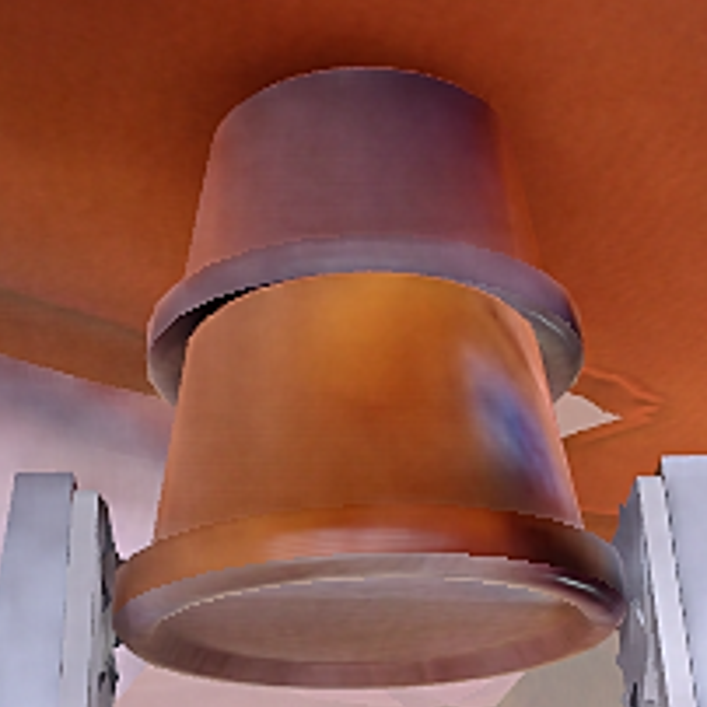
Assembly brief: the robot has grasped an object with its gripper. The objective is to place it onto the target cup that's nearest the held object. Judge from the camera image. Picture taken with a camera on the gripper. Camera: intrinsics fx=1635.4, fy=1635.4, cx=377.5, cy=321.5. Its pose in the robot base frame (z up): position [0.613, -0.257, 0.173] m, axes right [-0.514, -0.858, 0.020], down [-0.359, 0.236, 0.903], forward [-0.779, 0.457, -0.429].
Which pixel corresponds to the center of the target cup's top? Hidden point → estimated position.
(366, 381)
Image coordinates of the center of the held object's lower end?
(361, 343)
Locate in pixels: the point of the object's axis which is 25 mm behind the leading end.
(370, 628)
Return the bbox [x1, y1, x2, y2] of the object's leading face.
[186, 266, 535, 407]
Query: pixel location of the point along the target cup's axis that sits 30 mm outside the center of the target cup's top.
(372, 700)
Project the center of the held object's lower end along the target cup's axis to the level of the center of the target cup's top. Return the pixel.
(360, 323)
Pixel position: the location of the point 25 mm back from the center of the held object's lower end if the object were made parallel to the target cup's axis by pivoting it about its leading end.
(366, 627)
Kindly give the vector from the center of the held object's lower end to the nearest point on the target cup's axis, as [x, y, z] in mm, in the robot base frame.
[-11.0, 6.2, 0.0]
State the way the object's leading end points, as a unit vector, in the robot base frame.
[0.02, 0.00, -1.00]
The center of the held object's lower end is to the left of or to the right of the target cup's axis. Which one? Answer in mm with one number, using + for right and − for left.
-0.4
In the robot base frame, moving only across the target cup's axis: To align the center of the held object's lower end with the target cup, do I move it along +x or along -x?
-x
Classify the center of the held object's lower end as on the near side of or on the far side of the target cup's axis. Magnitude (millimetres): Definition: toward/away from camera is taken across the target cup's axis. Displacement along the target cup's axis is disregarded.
near side, 12.6 mm
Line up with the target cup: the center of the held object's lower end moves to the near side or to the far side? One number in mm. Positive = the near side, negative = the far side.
-12.6
